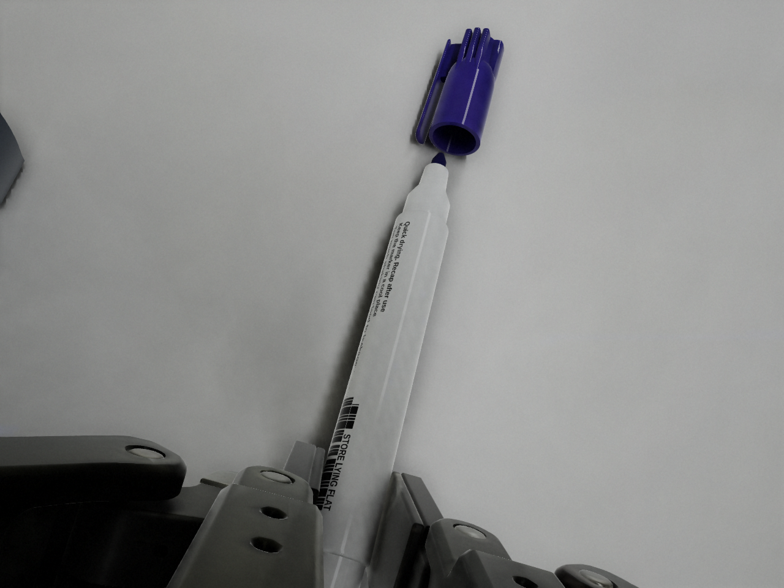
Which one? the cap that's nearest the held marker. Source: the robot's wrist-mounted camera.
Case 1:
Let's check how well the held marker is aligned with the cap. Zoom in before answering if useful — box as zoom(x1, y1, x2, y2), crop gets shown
zoom(370, 110, 510, 250)
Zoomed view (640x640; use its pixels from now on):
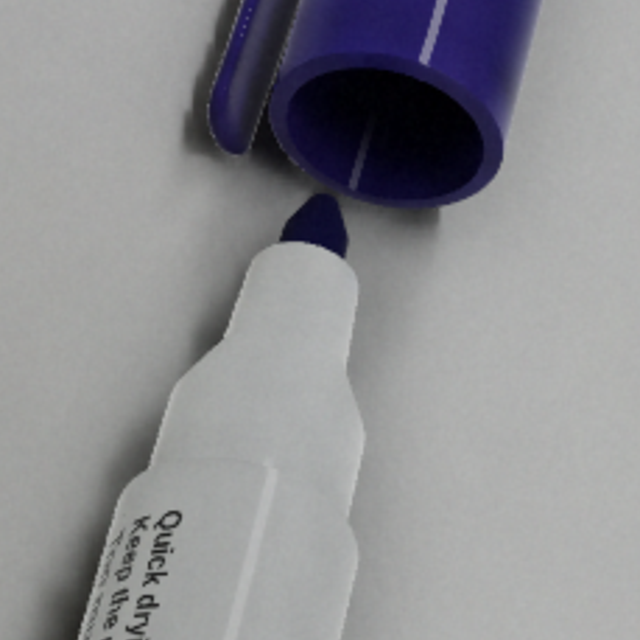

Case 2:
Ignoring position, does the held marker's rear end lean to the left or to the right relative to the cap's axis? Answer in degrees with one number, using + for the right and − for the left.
1

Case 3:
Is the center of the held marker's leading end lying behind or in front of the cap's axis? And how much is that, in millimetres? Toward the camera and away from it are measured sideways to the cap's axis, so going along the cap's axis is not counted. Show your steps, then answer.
Leading end at (325,198), cap at (384,136)
Gap along the axis ≈ 4.1 mm
Pushed straight in, it lands at (340,148)
Its miss has a component of 23.9 px away from the viewer
Scale that way ≈ 9.37 px/mm
Offset = 23.9 / 9.37 = 2.6 mm
Answer: 2.6 mm behind

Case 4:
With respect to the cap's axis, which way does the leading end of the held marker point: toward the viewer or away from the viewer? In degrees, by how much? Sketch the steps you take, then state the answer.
Leading end at (325,198)
30 mm back along its center line: (231,558)
If it were straight, that would be at (210,593)
The difference has a component of 34.7 px toward the viewer
At about 7.61 px/mm, that's 34.7 / 7.61 = 4.6 mm
Its rear end leans asin(4.6 / 30) = 9° that way, so its leading end points away from the viewer
Answer: 9° away
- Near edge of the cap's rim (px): (403,73)
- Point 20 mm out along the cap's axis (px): (311,392)
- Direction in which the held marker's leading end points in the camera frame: [0.23, -0.83, 0.50]
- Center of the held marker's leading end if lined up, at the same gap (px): (370,186)
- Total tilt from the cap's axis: 9°
